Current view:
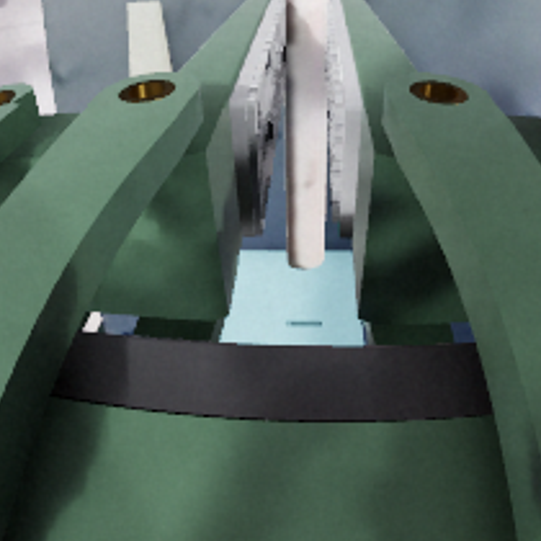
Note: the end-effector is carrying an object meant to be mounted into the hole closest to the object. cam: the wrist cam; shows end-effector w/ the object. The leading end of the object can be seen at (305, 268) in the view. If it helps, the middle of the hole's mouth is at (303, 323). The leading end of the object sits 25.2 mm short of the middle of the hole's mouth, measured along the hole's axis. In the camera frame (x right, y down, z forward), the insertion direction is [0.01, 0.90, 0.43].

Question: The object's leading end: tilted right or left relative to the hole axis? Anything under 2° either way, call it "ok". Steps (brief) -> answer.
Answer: Leading end at (305, 268)
50 mm back along its center line: (306, 111)
If it were straight, that would be at (304, 111)
The difference has a component of 1.6 px right
At about 3.75 px/mm, that's 1.6 / 3.75 = 0.4 mm
Its tail end leans asin(0.4 / 50) = 0° that way
Answer: ok
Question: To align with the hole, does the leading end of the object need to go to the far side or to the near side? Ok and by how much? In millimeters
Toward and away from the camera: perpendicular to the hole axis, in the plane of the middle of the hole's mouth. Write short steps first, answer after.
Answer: Leading end at (305, 268), hole at (303, 323)
Gap along the axis ≈ 25.2 mm
Pushed straight in, it lands at (305, 329)
Its miss has a component of 6.4 px to the near side
Scale that way ≈ 1.89 px/mm
Offset = 6.4 / 1.89 = 3.4 mm
Answer: 3.4 mm to the far side
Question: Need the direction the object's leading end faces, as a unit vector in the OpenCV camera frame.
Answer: [0.00, 0.90, 0.43]
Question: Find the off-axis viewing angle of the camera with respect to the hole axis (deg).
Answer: 50
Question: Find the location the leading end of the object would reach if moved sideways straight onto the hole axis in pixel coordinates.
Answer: (303, 262)
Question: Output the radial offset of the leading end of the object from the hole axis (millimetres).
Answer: 3.4
